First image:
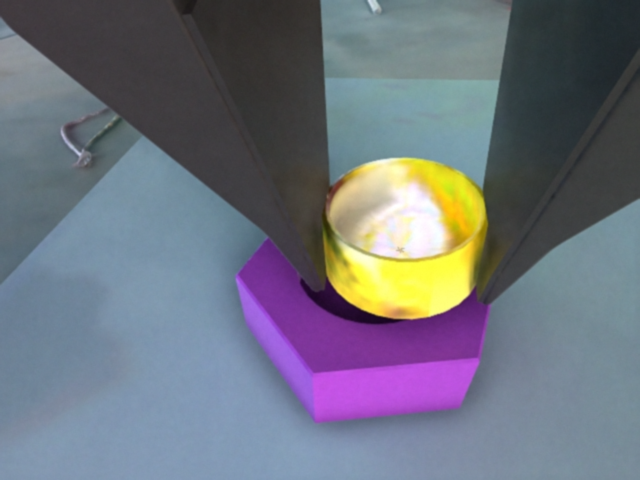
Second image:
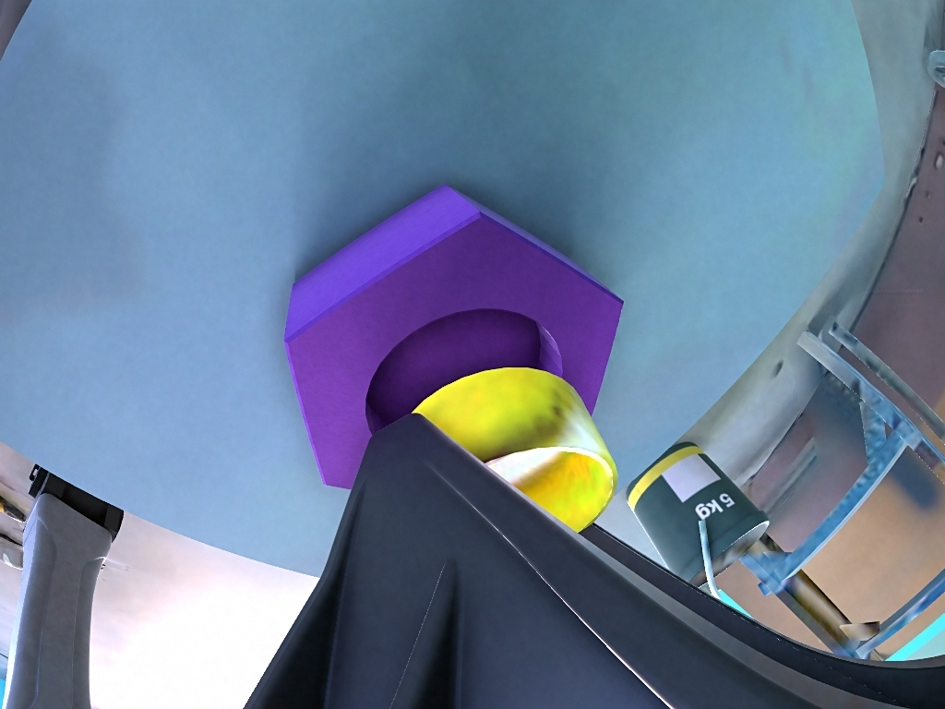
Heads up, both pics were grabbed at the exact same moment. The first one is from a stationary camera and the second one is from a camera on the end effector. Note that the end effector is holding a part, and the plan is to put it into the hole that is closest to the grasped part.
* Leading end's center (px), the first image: [399, 257]
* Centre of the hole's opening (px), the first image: [370, 263]
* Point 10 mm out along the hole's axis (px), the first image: [372, 235]
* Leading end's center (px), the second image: [492, 443]
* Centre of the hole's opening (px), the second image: [469, 400]
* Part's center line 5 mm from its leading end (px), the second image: [499, 462]
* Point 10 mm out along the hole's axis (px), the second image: [486, 436]
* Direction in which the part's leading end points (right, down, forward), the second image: [-0.22, -0.56, 0.80]
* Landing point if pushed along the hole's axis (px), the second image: [483, 423]
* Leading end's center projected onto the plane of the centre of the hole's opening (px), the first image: [397, 273]
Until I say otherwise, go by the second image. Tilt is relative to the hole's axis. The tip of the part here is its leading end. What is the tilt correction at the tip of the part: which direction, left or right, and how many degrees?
Left, 4.7°
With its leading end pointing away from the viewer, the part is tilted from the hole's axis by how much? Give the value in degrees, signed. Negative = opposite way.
2.1
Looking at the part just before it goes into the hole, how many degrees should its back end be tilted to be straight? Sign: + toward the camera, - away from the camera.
-2.1°
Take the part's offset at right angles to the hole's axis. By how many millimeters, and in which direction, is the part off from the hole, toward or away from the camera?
7.7 mm away from the camera
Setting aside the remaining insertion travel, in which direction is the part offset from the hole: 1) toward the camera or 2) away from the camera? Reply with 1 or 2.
2
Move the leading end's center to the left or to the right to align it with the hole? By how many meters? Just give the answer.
Left, 0.0005 m
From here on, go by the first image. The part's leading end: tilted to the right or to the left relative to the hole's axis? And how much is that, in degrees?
Right, 3.7 degrees
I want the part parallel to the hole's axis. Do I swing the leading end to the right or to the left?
Left
